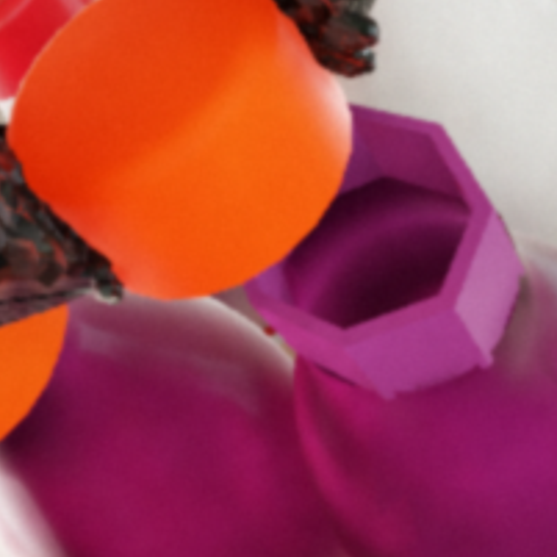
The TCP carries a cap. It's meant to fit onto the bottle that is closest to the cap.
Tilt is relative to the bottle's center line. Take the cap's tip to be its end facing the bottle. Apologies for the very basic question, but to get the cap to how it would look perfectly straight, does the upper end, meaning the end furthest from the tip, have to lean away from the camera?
No
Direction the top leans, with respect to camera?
Away from the camera.
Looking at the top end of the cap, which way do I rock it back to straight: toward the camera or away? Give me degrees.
Toward the camera, 8°
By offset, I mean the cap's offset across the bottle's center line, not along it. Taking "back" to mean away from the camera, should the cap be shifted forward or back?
forward
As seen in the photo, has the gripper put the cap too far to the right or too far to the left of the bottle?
It has put it too far to the left.
